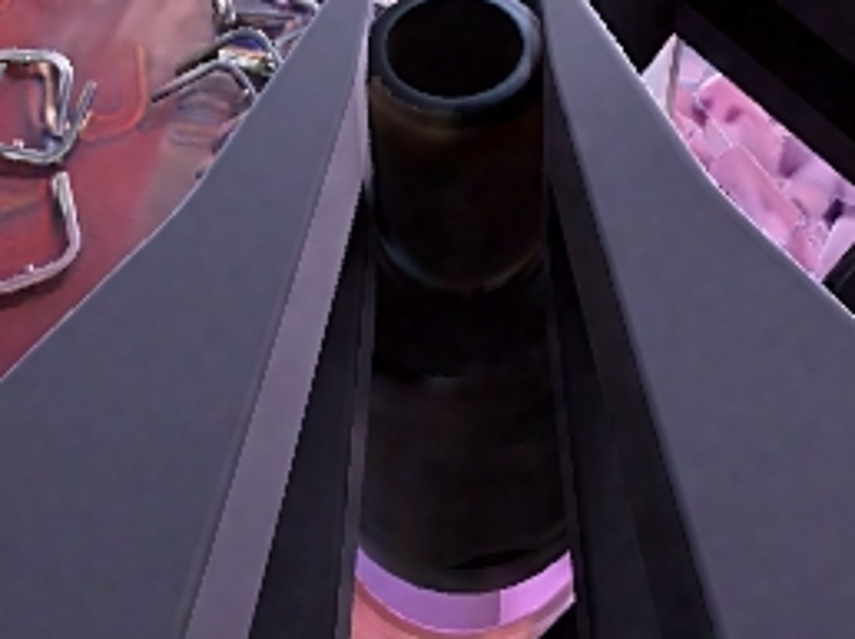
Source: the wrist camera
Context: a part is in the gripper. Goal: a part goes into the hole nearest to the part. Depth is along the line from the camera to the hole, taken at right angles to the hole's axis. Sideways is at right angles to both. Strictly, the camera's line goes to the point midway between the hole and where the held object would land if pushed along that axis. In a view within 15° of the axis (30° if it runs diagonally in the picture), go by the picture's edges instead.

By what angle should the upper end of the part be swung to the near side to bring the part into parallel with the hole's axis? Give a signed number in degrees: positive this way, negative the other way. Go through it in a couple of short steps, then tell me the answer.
Bottom at [467, 442]
50 mm back along its center line: [455, 70]
If it were straight, that would be at [579, 221]
The difference has a component of 80.3 px to the far side
At about 12.53 px/mm, that's 80.3 / 12.53 = 6.4 mm
Its upper end leans asin(6.4 / 50) = 7° that way, so its bottom points to the near side
So: 7
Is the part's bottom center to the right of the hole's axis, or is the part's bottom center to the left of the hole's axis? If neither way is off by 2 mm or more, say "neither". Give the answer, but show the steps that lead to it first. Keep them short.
Bottom at [467, 442], hole at [463, 459]
Gap along the axis ≈ 5.1 mm
Pushed straight in, it lands at [459, 458]
Its miss has a component of 4.0 px left
Scale that way ≈ 10.55 px/mm
Offset = 4.0 / 10.55 = 0.4 mm
So: neither
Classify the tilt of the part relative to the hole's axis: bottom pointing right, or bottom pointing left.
Right
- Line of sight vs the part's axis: 30°
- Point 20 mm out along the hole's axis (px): [498, 391]
